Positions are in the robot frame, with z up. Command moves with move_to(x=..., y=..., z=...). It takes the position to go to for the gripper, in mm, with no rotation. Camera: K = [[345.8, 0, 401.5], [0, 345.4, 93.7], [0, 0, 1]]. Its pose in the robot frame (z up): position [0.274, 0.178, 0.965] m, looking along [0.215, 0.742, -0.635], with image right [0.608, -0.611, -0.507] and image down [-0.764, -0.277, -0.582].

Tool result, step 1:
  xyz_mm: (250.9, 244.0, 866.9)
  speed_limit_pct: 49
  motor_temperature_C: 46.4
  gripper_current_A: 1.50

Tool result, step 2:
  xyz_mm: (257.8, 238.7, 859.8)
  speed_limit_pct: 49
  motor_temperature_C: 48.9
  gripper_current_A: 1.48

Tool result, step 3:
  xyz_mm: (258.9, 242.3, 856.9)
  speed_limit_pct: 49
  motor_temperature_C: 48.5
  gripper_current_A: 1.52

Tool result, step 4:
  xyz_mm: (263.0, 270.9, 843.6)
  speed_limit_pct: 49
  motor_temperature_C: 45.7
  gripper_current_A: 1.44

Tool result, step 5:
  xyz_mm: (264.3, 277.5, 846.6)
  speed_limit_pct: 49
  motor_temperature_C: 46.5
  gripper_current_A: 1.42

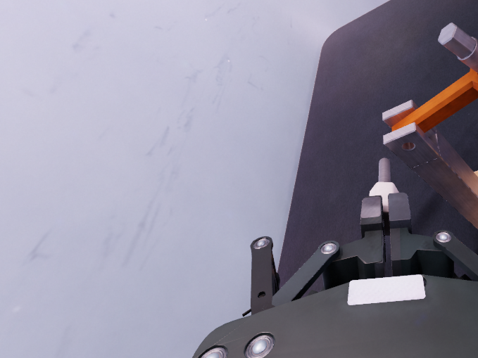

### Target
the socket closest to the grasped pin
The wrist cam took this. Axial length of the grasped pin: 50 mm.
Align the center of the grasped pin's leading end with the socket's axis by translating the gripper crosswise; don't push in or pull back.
move_to(x=276.5, y=266.9, z=847.6)

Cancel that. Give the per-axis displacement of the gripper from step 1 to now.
(13.4, 33.5, -20.3)

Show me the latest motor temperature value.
46.5 C

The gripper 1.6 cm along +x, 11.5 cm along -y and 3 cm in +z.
move_to(x=280.3, y=162.5, z=876.6)
